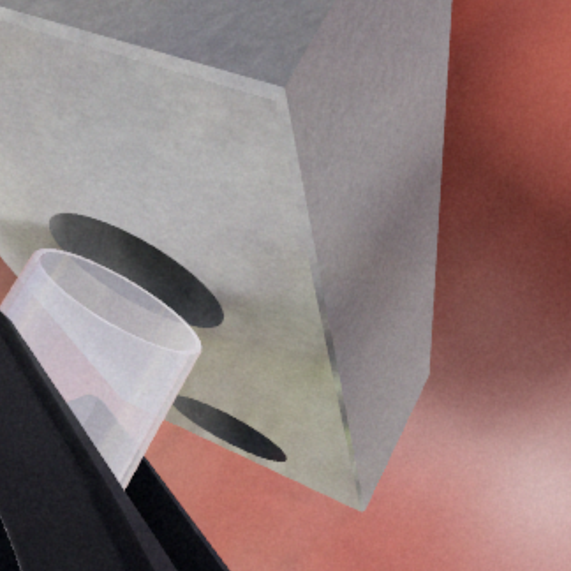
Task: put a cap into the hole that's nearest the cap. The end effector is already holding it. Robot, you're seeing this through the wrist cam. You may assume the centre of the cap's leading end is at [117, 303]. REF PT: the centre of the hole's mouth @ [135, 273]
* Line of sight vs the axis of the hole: 72.9 deg
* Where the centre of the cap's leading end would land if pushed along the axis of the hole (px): [133, 276]
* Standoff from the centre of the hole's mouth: 0.43 cm
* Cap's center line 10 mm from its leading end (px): [78, 369]
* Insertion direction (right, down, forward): [0.47, -0.85, 0.25]
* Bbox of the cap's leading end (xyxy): [33, 247, 202, 354]
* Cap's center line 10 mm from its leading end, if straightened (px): [78, 369]
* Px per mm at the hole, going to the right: 7.8
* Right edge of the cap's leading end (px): [200, 352]
